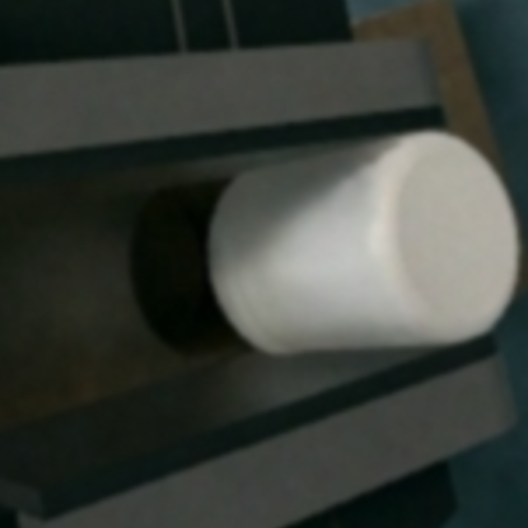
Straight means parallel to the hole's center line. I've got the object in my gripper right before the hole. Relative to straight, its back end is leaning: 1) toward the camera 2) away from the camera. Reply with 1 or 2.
1
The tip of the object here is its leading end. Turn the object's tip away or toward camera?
toward
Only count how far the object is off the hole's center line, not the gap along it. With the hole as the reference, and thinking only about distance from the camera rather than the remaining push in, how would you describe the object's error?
Closer to the camera than the target
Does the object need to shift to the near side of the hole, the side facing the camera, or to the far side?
far
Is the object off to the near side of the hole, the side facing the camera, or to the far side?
near
